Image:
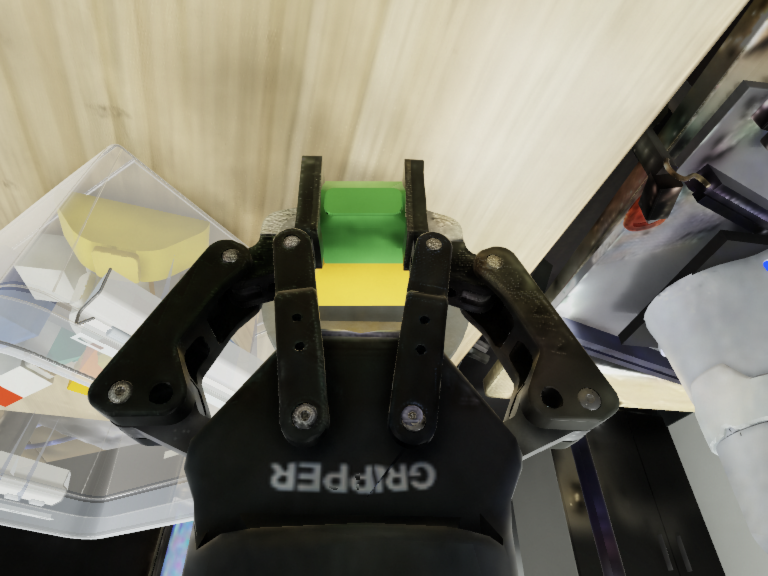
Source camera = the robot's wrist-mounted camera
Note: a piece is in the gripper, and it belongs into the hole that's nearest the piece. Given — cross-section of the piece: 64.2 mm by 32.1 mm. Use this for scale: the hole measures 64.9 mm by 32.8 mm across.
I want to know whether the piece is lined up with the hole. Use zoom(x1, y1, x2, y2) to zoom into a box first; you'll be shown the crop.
zoom(260, 120, 480, 340)
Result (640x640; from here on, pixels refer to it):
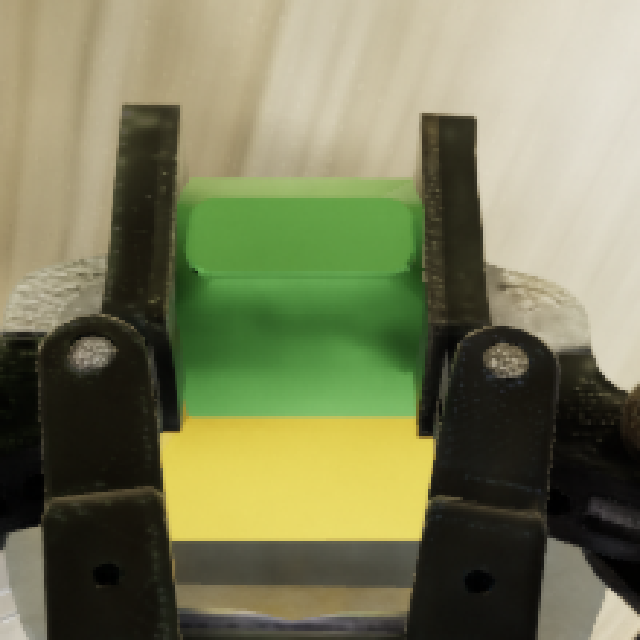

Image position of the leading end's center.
(308, 454)

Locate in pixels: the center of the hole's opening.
(311, 500)

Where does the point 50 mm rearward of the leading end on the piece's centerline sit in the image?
(302, 312)

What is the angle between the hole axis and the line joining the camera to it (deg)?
21.1 deg

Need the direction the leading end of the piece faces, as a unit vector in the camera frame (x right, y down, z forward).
[-0.02, 0.37, 0.93]

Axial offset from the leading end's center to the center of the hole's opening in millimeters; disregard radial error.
15 mm

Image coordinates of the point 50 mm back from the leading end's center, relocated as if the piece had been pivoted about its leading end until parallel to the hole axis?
(307, 314)

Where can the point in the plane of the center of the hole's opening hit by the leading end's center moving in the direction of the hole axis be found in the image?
(309, 485)

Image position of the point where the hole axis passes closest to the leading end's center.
(310, 469)

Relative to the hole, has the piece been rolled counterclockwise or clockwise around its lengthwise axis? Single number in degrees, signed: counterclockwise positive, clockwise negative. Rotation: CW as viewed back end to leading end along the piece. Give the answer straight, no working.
0.9

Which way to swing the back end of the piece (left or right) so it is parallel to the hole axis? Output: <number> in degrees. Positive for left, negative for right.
-0.7

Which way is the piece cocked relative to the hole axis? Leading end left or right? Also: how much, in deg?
Right, 0.7 deg

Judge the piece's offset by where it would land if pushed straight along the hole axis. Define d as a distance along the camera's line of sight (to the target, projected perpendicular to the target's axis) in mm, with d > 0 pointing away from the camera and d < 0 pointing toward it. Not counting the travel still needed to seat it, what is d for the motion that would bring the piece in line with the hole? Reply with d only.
-3

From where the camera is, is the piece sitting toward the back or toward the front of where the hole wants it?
back
